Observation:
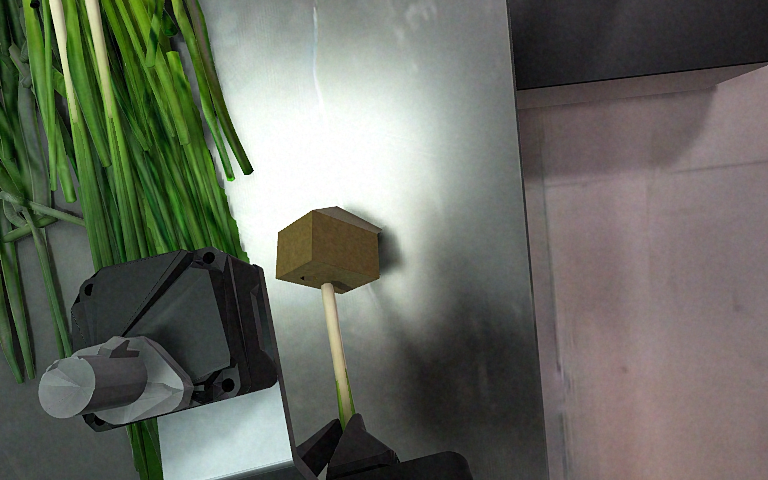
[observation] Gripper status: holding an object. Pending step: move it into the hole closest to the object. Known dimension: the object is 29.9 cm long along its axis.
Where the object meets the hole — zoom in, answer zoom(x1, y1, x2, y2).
zoom(260, 260, 360, 360)
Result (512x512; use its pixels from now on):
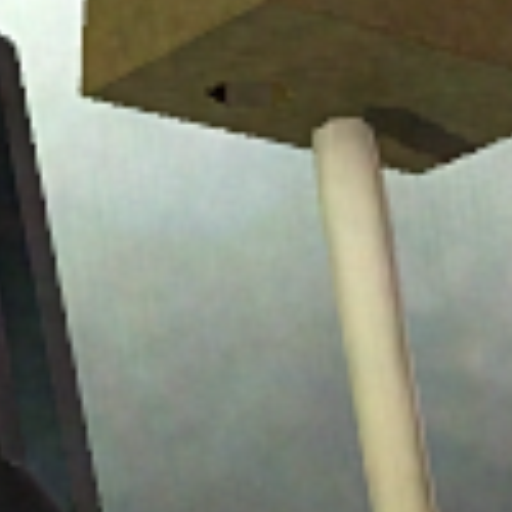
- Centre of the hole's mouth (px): (250, 93)
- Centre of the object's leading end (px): (340, 119)
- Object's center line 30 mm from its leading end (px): (386, 397)
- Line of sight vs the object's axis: 65°
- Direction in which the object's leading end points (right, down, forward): [-0.21, -0.85, 0.48]
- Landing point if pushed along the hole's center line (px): (340, 91)
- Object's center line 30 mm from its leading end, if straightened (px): (339, 409)
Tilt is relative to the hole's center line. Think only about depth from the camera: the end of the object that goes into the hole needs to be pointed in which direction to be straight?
Toward the camera
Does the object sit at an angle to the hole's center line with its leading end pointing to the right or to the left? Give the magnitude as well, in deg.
Left, 8°
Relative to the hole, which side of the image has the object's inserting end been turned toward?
Left
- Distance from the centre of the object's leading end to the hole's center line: 9 mm
